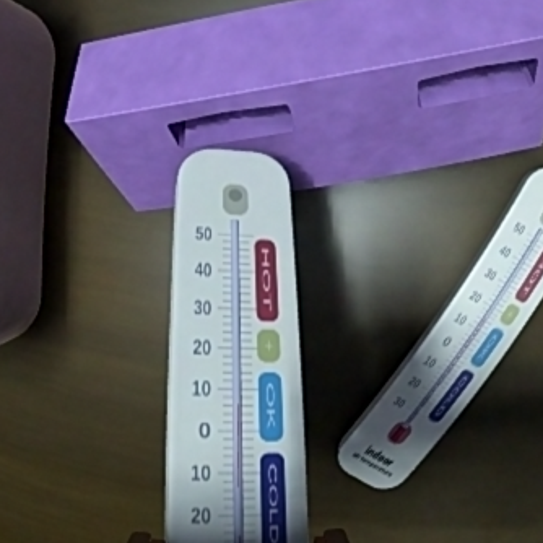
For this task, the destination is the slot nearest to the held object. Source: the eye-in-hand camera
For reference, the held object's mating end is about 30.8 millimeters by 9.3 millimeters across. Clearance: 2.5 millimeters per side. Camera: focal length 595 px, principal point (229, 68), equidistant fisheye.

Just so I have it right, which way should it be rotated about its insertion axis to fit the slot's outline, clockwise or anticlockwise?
Anticlockwise
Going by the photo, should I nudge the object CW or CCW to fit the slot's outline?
Nudge it 24° CCW.
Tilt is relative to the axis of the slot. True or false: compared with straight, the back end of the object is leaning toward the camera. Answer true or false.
false
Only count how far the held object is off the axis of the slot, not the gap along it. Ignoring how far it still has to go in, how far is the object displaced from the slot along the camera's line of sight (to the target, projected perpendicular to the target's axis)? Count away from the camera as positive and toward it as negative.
+3.5 mm
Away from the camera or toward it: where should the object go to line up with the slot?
Toward it
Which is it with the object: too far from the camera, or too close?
Too far from the camera, 3.5 mm.
